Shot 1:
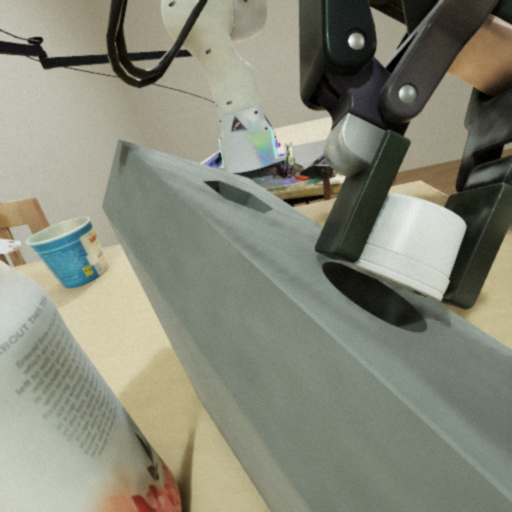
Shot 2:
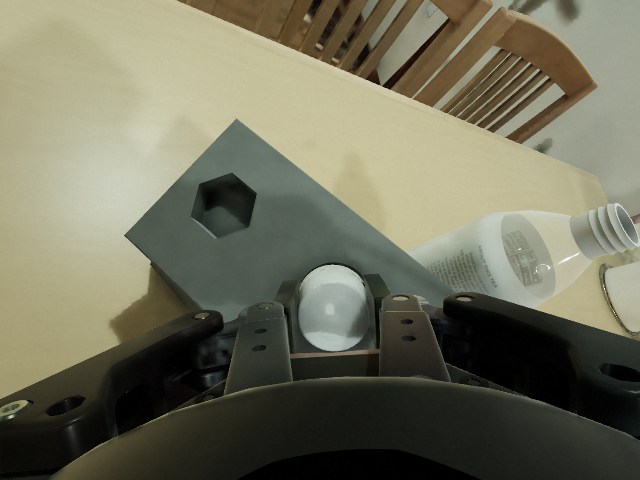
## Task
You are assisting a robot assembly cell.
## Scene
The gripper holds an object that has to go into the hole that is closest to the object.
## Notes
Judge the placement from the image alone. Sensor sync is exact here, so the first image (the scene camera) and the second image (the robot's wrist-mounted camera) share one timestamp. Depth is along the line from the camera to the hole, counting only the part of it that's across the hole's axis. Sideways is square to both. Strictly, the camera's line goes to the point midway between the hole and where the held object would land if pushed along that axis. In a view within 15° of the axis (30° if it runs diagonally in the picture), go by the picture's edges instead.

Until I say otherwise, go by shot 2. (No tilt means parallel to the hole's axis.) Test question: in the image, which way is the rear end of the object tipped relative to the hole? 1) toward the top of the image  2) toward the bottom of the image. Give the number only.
2
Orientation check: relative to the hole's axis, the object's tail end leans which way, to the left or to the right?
Right
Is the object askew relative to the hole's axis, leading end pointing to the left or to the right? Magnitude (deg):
Left, 2°
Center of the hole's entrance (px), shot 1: (372, 292)
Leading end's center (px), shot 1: (383, 279)
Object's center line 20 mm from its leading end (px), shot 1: (409, 221)
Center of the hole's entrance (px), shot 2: (333, 300)
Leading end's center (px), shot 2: (332, 299)
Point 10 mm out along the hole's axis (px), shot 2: (333, 299)
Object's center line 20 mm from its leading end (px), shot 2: (333, 314)
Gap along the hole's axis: 5.5 mm
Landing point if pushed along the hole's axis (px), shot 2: (332, 299)
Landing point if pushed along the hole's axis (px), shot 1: (374, 293)
